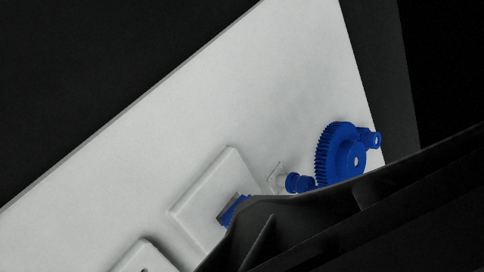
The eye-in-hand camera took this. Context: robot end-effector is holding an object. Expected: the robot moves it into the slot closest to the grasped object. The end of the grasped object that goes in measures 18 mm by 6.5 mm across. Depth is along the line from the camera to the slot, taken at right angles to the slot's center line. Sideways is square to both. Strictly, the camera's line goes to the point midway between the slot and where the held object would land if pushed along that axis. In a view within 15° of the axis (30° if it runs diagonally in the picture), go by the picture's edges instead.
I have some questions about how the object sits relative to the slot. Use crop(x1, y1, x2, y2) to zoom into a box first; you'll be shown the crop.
crop(180, 160, 280, 260)
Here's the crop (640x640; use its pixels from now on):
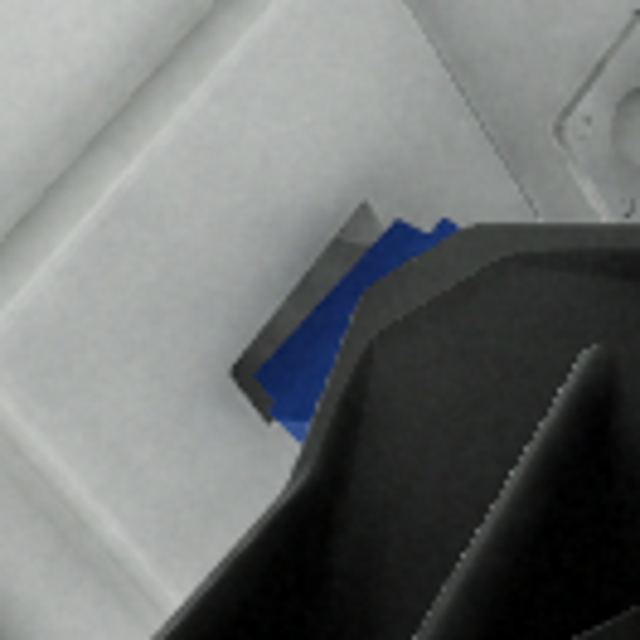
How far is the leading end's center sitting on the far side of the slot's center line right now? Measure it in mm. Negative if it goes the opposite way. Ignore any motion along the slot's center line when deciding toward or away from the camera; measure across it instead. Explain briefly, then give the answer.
Leading end at (349,321), slot at (319,311)
Gap along the axis ≈ 4.2 mm
Pushed straight in, it lands at (317,309)
Its miss has a component of 2.6 px towards the camera
Scale that way ≈ 8.18 px/mm
Offset = 2.6 / 8.18 = 0.3 mm
Final answer: -0.3
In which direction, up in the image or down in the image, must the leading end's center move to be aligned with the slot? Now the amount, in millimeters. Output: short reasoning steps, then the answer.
Leading end at (349,321), slot at (319,311)
Gap along the axis ≈ 4.2 mm
Pushed straight in, it lands at (317,309)
Its miss has a component of 0.9 px up in the image
Scale that way ≈ 11.85 px/mm
Offset = 0.9 / 11.85 = 0.1 mm
Final answer: 0.1 mm down
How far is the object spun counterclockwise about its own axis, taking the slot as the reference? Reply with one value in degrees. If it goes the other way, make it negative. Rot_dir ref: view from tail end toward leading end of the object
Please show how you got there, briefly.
Across its leading end, its midline runs from (276,402) to (420,242)
Matched to the slot, that would run from (272,398) to (424,247)
So it's rolled about 3° counterclockwise
Final answer: +3
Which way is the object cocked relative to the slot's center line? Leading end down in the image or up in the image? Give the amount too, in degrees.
6° up
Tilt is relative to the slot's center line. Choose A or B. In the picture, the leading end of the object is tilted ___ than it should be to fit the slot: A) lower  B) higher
B
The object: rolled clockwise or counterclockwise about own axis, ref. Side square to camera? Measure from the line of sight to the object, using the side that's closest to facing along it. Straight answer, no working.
Clockwise
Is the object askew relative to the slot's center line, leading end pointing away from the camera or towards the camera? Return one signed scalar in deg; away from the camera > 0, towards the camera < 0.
+20
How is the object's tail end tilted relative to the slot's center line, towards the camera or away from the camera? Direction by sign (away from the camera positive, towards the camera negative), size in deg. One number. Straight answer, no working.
-20
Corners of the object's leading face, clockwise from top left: (397,217), (443,267), (301,426), (251,377)
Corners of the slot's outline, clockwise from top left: (366,198), (403,254), (271,427), (228,372)
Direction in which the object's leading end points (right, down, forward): [-0.39, -0.03, 0.92]
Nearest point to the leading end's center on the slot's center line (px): (351,323)
